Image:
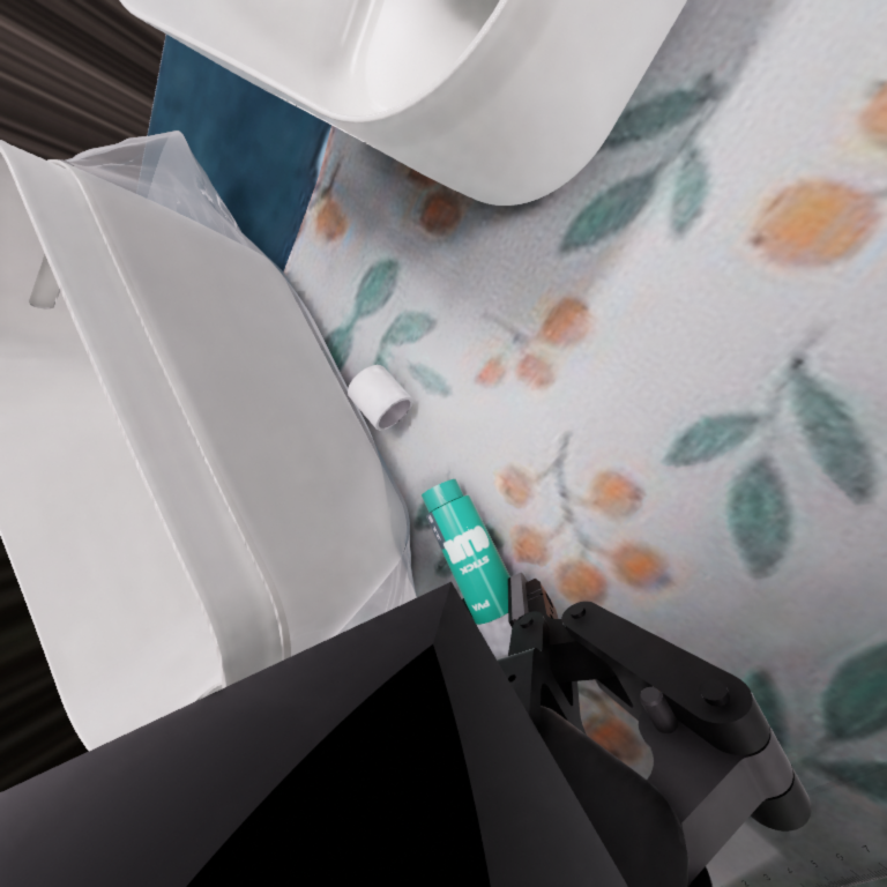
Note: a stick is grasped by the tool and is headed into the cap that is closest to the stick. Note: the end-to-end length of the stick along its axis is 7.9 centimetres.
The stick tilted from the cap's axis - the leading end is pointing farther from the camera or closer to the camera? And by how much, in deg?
0°
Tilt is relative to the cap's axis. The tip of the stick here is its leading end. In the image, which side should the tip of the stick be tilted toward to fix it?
Left
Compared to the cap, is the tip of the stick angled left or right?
Right.
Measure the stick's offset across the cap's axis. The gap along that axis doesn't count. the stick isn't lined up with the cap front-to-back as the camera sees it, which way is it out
back, away from the camera
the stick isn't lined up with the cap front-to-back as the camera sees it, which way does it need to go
forward, toward the camera
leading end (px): [438, 487]
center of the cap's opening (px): [394, 414]
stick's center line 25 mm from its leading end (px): [460, 532]
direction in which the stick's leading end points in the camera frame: [-0.43, -0.87, 0.24]
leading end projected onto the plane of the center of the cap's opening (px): [387, 426]
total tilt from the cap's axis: 15°
